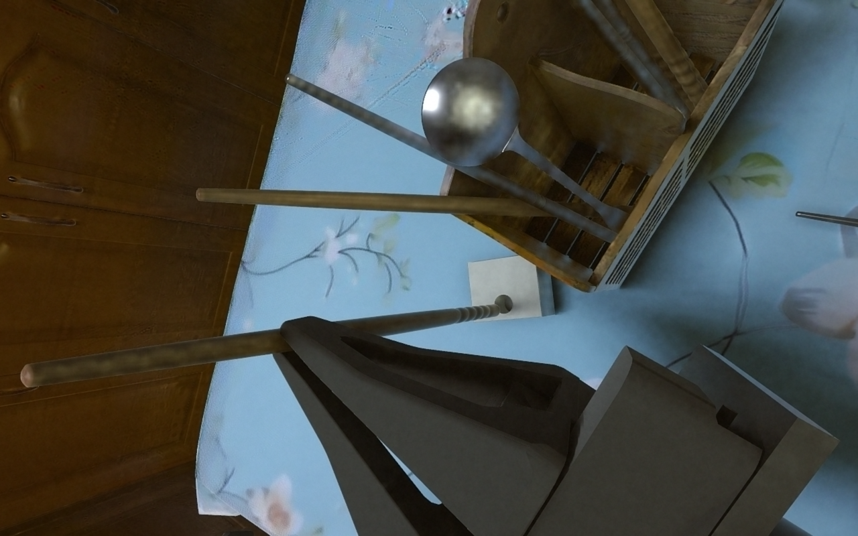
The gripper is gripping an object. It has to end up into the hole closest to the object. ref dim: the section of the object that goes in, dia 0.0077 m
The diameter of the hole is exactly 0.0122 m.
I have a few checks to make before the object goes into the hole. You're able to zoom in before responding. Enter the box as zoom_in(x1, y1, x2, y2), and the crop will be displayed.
zoom_in(460, 250, 560, 350)
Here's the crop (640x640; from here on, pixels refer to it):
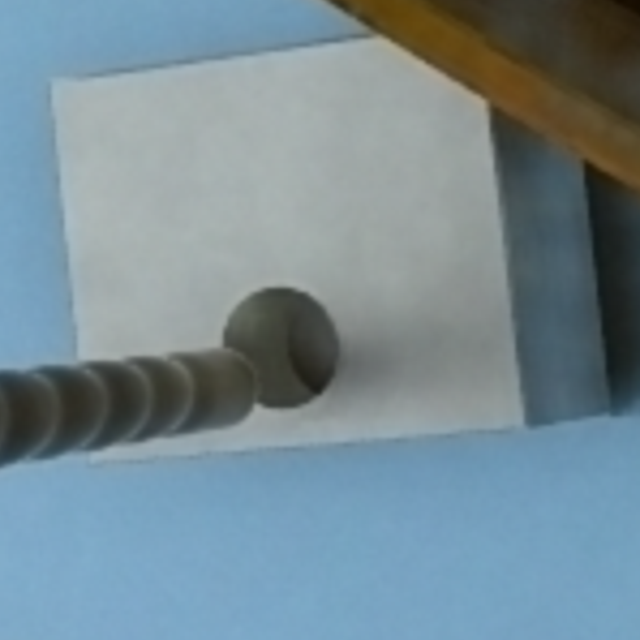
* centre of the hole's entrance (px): (279, 348)
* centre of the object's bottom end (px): (222, 387)
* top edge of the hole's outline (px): (273, 286)
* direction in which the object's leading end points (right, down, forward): [0.44, 0.04, 0.90]
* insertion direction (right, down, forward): [0.46, 0.05, 0.89]
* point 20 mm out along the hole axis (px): (211, 352)
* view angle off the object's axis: 19°
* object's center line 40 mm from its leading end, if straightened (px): (63, 403)
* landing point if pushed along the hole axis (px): (263, 383)
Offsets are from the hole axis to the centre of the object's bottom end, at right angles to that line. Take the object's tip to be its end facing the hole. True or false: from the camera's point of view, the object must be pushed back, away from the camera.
False
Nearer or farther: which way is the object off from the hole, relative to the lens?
Farther
